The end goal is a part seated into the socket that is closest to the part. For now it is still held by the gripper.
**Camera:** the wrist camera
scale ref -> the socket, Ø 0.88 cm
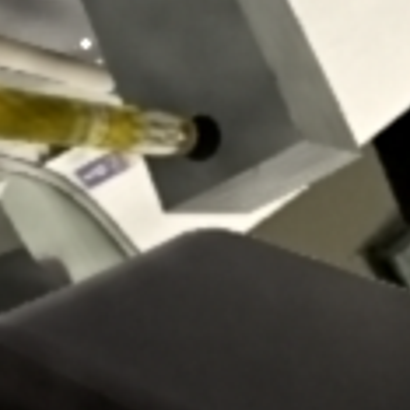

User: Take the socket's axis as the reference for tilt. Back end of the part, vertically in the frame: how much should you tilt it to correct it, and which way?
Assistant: 2°, up
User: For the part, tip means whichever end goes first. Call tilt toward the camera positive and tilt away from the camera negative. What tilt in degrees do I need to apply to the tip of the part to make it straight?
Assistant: -6°
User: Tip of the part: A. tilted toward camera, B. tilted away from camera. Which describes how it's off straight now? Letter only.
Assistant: A
